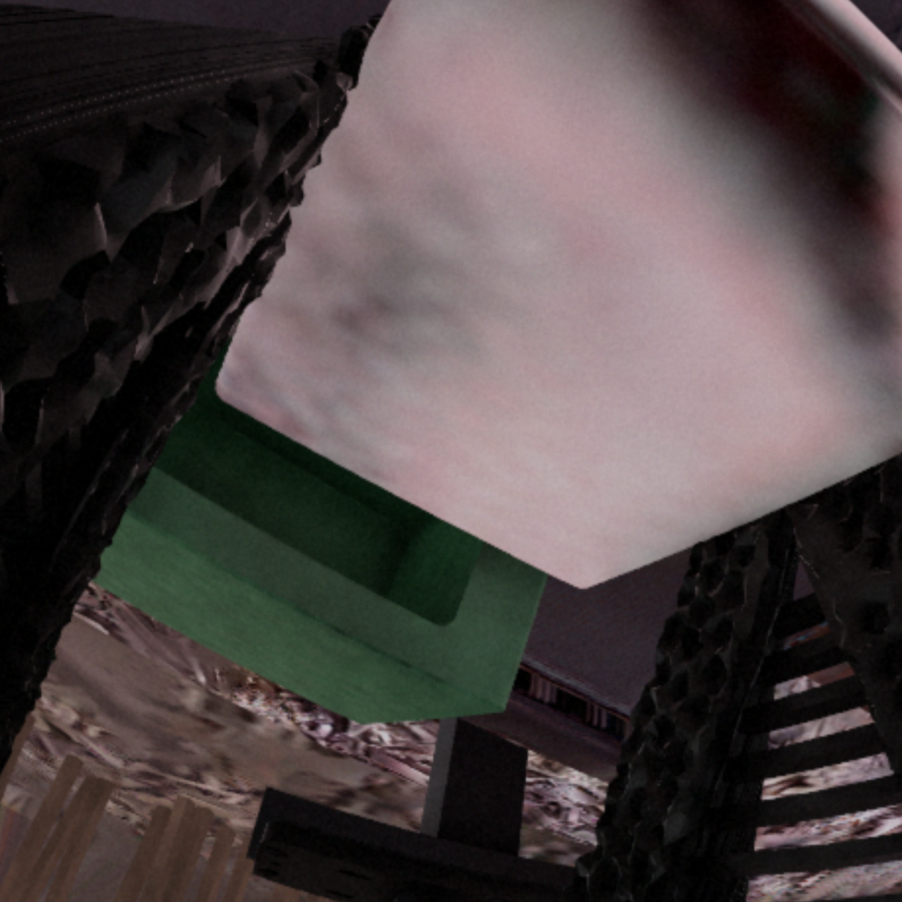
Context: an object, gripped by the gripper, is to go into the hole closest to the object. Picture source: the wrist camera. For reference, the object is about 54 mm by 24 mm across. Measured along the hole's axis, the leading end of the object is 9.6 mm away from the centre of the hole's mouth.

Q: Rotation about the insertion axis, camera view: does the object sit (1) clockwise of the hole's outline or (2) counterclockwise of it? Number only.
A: 2

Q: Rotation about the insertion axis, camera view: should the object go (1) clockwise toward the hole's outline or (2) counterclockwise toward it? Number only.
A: 1

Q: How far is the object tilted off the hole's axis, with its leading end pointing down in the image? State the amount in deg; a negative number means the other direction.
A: 1

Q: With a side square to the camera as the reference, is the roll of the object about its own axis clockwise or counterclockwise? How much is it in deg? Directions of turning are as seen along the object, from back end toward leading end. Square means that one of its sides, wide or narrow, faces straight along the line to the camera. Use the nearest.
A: counterclockwise, 22°

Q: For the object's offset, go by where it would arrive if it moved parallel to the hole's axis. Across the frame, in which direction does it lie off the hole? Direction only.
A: right

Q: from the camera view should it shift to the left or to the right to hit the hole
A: to the left

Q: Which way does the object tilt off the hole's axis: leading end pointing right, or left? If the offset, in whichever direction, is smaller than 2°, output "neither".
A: neither

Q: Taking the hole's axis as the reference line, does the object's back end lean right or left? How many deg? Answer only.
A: right, 1°
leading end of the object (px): (435, 428)
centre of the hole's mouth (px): (302, 440)
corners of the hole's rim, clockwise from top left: (177, 260), (511, 465), (450, 631), (62, 408)
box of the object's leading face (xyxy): [207, 262, 613, 595]
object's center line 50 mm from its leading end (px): (703, 184)
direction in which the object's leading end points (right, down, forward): [-0.48, 0.40, 0.78]
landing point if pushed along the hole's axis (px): (407, 455)
